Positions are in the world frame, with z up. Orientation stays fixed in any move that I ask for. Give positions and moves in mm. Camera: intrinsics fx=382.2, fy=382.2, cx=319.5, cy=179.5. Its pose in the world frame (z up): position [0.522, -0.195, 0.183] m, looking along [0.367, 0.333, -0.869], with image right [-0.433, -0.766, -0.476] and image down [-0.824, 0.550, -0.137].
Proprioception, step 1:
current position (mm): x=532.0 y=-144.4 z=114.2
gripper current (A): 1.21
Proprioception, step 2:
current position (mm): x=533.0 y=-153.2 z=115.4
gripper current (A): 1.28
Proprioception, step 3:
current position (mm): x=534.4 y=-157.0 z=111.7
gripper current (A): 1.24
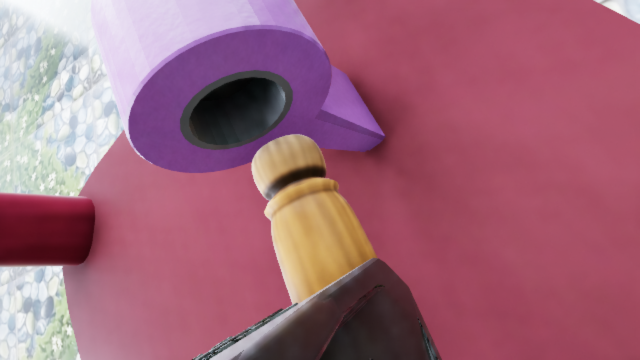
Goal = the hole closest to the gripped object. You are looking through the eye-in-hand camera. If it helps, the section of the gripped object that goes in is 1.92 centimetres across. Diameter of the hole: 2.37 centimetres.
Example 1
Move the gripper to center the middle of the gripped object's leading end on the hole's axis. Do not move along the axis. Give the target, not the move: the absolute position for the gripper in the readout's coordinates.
x=534.4 y=-156.7 z=123.5
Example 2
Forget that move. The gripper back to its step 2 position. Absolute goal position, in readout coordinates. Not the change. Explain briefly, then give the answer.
Now at x=534.4 y=-157.0 z=111.7
Move by x=-1.4 y=3.8 z=3.7
x: 534.4 - 1.4 = 533.0
y: -157.0 + 3.8 = -153.2
z: 111.7 + 3.7 = 115.4
Final answer: x=533.0 y=-153.2 z=115.4
